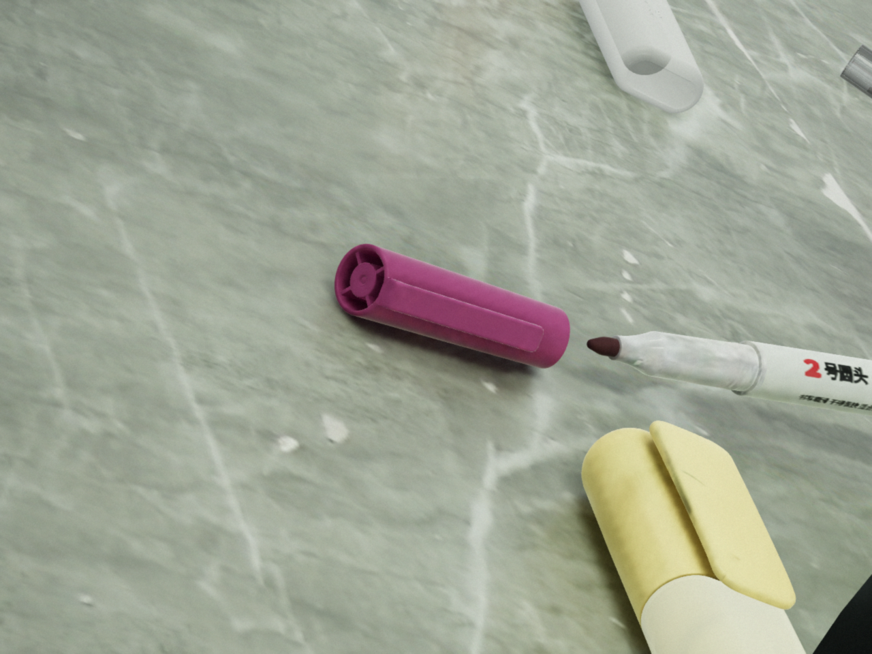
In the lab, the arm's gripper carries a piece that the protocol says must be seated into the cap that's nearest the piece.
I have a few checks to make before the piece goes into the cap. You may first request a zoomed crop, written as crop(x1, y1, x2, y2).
crop(480, 240, 710, 470)
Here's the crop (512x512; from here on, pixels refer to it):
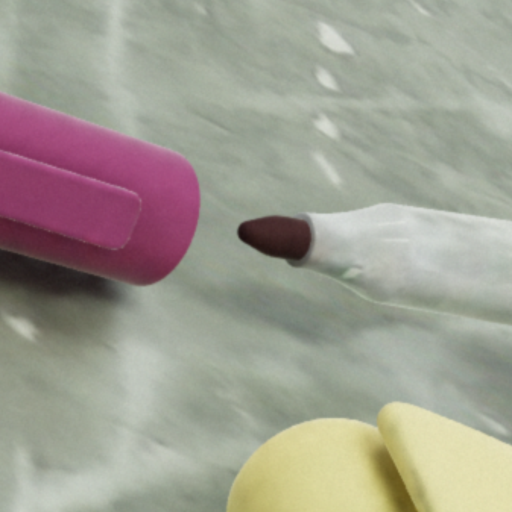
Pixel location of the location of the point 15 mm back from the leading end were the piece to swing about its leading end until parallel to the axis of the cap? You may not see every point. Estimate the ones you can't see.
(382, 274)
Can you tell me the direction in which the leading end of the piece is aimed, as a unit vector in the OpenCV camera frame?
[-0.83, -0.13, -0.55]
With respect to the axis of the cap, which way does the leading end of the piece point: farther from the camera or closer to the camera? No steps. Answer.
Farther
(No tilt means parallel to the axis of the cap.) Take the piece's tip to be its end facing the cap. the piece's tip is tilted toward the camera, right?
no
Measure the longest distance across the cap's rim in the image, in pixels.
122
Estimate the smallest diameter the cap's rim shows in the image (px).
75
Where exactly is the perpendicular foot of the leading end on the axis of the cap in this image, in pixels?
(216, 237)
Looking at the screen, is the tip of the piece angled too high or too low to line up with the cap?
Too low
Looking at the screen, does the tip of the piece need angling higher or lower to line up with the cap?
Higher
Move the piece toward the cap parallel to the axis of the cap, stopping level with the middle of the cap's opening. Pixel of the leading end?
(178, 211)
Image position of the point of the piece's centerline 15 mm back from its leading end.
(392, 254)
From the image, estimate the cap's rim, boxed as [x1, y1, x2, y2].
[114, 159, 195, 277]
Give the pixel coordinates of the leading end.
(240, 230)
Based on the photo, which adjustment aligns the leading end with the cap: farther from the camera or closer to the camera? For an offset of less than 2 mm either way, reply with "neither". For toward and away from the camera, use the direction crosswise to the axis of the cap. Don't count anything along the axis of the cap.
Farther
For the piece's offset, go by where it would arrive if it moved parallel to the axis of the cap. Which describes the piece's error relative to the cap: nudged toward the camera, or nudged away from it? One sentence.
It's nudged toward the camera.
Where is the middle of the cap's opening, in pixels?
(154, 218)
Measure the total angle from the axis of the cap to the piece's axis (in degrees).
7
